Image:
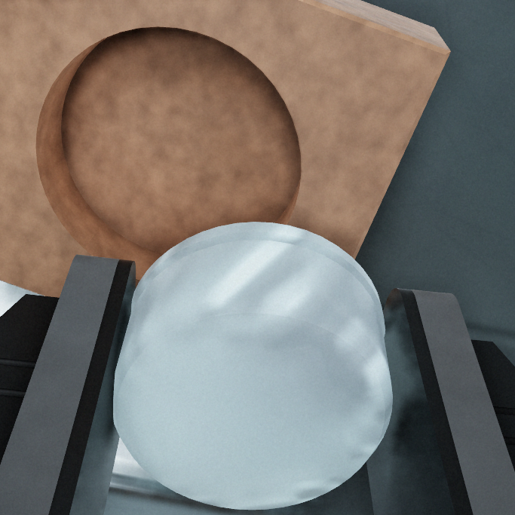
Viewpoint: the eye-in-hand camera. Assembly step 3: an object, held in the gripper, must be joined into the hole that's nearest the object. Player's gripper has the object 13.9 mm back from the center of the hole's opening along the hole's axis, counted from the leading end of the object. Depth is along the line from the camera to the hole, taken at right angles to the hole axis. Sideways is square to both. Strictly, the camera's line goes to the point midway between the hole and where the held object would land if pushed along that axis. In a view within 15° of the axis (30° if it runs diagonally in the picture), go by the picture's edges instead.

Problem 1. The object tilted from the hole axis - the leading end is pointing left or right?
Left
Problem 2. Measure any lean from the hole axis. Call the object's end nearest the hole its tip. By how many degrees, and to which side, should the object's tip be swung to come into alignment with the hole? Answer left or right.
9 degrees, right
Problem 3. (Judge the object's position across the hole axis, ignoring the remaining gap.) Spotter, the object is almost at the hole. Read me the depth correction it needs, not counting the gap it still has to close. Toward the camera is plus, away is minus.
+10.3 mm
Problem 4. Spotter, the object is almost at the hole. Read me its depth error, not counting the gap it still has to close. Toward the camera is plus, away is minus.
-10.3 mm
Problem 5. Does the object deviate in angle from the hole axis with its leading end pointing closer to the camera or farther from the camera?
Closer
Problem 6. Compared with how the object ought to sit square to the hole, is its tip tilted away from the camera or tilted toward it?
Toward it
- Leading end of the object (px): (254, 328)
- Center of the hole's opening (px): (166, 167)
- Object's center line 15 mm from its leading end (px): (255, 411)
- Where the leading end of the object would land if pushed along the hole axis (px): (265, 280)
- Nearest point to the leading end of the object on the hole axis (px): (141, 203)
